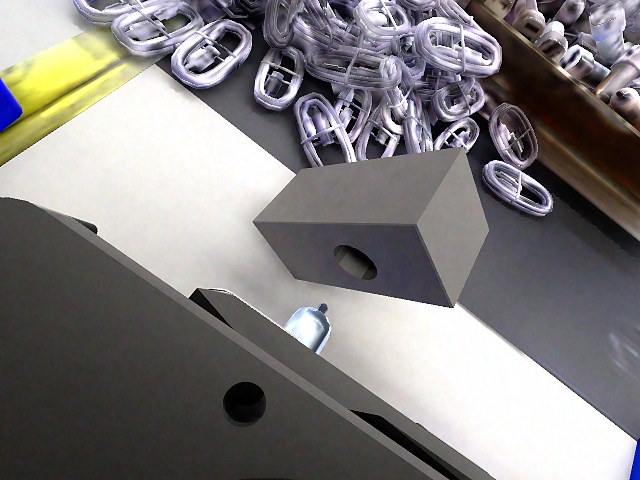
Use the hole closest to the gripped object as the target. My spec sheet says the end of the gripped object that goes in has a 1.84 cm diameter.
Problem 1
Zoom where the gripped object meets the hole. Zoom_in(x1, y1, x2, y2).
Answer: zoom_in(230, 220, 390, 380)
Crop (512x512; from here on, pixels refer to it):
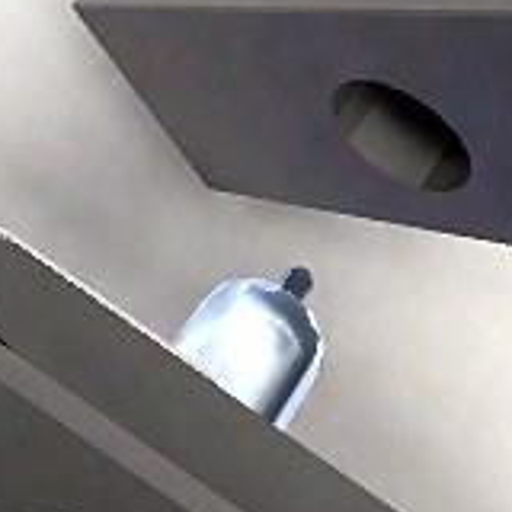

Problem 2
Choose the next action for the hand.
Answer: It's lined up and straight, so push it straight in.
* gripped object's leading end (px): (304, 270)
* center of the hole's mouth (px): (399, 137)
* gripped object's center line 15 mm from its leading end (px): (246, 358)
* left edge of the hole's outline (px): (332, 91)
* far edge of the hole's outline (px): (378, 168)
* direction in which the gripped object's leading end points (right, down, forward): [0.52, -0.69, 0.50]
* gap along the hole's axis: 26.0 mm
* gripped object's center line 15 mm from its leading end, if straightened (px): (245, 357)
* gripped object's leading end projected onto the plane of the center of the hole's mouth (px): (396, 135)
